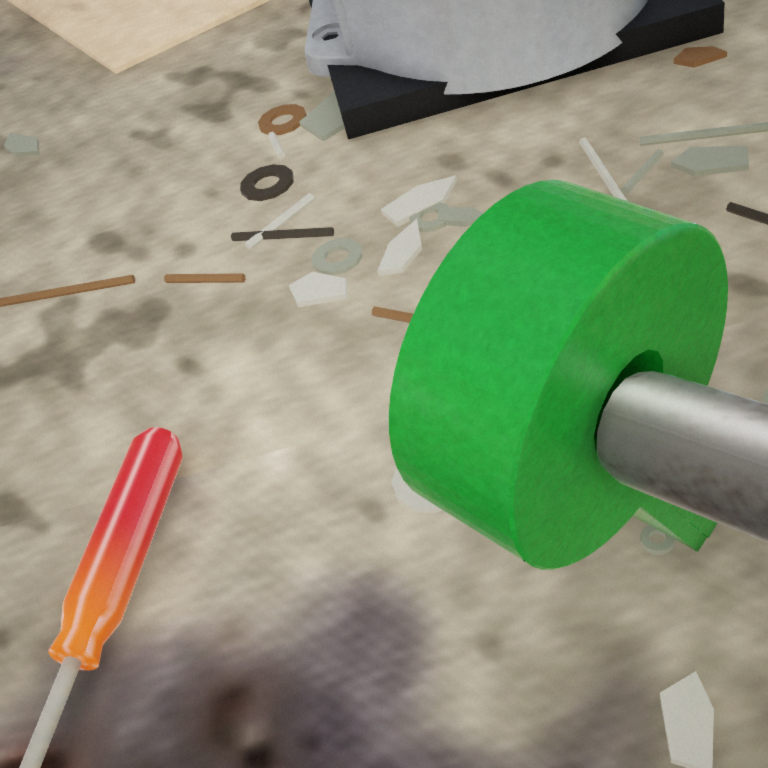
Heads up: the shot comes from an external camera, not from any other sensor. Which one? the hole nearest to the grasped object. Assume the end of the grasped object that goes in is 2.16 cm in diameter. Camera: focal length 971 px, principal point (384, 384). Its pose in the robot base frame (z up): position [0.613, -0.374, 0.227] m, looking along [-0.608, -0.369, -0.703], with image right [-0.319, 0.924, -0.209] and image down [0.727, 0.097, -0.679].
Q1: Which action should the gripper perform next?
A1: Tilt the grasped object's tail end 6° toward the bottom of the picture and 7° further from the camera, pivoting on its leading end. Move the grasped object 3 mm toward the top of the picture and 3 mm further from the camera. Then push it straight in.

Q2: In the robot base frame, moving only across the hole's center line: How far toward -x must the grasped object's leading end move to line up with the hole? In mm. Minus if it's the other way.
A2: 4

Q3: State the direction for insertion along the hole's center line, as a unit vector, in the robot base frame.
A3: [-0.42, -0.91, 0.00]

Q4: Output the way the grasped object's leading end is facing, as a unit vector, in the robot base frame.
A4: [-0.40, -0.90, -0.16]
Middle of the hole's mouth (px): (629, 405)
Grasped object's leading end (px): (628, 423)
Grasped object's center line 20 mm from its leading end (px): (726, 457)
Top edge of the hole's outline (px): (657, 350)
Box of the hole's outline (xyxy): [594, 349, 663, 459]
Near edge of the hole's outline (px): (606, 394)
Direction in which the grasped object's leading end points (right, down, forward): [-0.67, -0.27, 0.69]
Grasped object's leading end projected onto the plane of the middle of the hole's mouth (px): (616, 417)
